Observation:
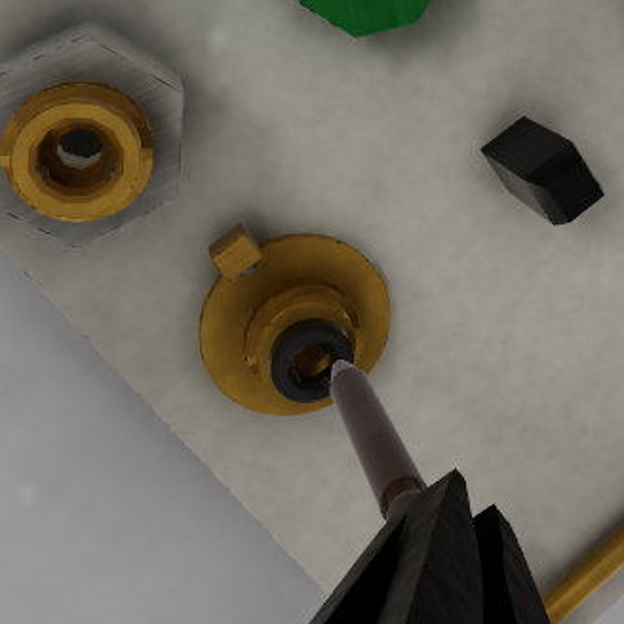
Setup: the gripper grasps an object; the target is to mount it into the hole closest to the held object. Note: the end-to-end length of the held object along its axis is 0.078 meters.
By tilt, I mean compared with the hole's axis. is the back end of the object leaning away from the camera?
no
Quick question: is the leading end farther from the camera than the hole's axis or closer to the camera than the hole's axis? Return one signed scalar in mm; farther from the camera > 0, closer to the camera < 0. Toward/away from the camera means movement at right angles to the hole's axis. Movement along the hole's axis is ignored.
-1.9
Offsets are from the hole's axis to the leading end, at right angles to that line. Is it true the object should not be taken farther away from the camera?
No
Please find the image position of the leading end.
(340, 367)
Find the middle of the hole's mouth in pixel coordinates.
(313, 366)
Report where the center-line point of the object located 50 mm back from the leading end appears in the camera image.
(393, 477)
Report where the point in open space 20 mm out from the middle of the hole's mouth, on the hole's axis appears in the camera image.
(331, 410)
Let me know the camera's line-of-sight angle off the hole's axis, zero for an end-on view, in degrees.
27 degrees
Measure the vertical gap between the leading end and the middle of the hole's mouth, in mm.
9.2 mm
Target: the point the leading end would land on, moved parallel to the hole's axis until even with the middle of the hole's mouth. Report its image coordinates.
(332, 348)
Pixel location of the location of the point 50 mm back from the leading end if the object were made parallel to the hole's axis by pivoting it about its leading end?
(401, 504)
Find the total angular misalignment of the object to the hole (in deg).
6 degrees
